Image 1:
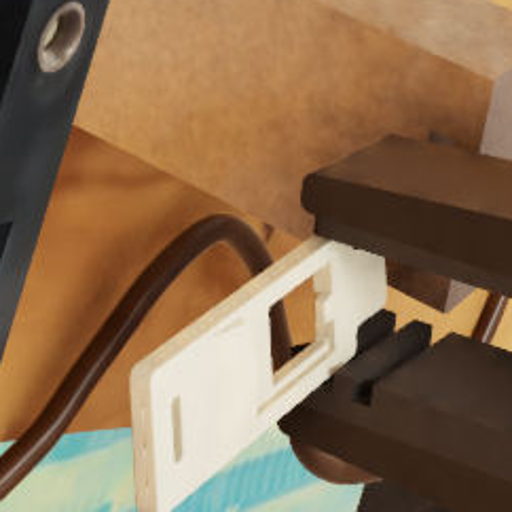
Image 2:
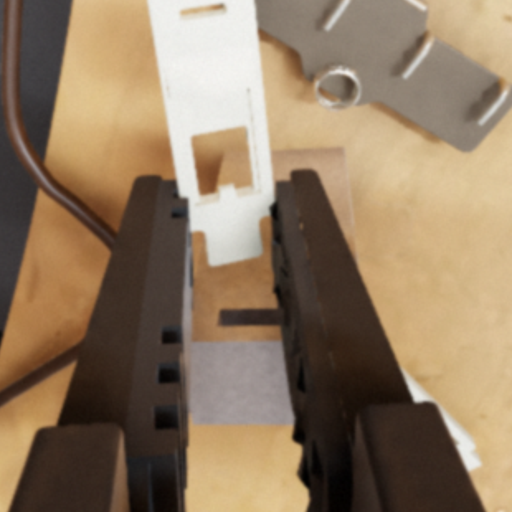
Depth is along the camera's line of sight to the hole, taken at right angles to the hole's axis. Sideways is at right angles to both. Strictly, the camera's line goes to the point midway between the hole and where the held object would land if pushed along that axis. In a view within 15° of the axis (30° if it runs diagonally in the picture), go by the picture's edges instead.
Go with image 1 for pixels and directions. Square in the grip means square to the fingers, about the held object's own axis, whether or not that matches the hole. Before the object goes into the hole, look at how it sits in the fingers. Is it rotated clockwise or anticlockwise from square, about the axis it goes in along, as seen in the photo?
It's rotated anticlockwise from square.

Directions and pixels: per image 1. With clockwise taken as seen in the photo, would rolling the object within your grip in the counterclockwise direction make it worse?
Yes

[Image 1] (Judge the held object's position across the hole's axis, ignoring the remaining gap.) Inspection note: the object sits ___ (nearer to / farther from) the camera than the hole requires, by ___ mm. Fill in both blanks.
Farther from, 2 mm

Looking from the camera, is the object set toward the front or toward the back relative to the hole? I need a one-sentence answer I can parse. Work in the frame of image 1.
It is set toward the back.

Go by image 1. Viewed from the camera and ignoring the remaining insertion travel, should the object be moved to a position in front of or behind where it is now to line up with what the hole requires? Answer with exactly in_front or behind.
in_front

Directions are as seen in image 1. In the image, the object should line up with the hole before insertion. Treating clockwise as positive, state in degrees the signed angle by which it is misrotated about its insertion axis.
-16.0°

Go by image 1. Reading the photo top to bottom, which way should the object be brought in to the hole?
Toward the top

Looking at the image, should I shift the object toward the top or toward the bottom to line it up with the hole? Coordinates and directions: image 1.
Shift it toward the top of the image.
